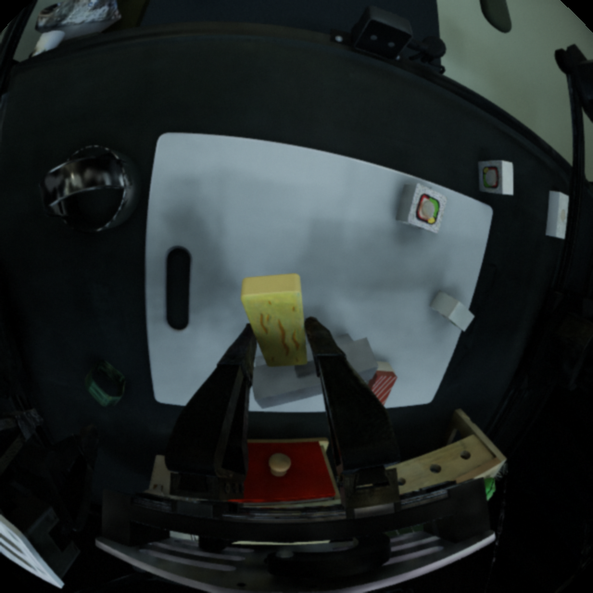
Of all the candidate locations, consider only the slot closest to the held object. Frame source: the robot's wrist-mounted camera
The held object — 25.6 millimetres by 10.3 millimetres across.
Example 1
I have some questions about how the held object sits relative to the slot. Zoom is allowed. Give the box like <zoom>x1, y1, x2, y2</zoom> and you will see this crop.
<zoom>230, 260, 380, 410</zoom>
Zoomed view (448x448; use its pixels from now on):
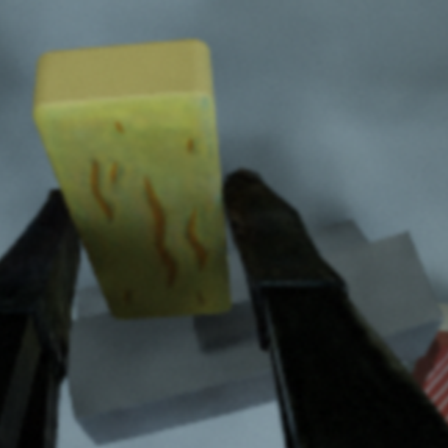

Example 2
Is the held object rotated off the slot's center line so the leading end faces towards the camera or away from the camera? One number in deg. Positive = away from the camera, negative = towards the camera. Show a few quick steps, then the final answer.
If it were straight, the held object would be seen about 24° from end-on
It's seen about 25° from end-on
Its tail end leans 25 - 24 = 1° away from the camera, so its leading end points towards the camera
So: -1

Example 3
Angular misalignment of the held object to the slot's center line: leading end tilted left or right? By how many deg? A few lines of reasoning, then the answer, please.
Leading end at x=171, y=295
50 mm back along its center line: x=141, y=171
If it were straight, that would be at x=140, y=174
The difference has a component of 1.7 px right
At about 6.09 px/mm, that's 1.7 / 6.09 = 0.3 mm
Its tail end leans asin(0.3 / 50) = 0° that way
So: 0°

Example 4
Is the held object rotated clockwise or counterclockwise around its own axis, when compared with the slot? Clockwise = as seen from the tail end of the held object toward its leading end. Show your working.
Across its leading end, its midline runs from x=114, y=299 to x=229, y=291
Matched to the slot, that would run from x=115, y=309 to x=227, y=281
So it's rolled about 11° clockwise
So: Clockwise

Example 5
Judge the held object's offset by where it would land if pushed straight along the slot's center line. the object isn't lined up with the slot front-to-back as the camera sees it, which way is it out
forward, toward the camera

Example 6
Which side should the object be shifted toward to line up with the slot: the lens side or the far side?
the far side
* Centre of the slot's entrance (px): x=246, y=321
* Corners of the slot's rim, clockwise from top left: x=190, y=314, x=289, y=288, x=302, y=326, x=201, y=354
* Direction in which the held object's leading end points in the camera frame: [0.07, 0.60, 0.80]
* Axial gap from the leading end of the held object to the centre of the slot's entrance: 32.1 mm
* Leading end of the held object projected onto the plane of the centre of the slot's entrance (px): x=184, y=345
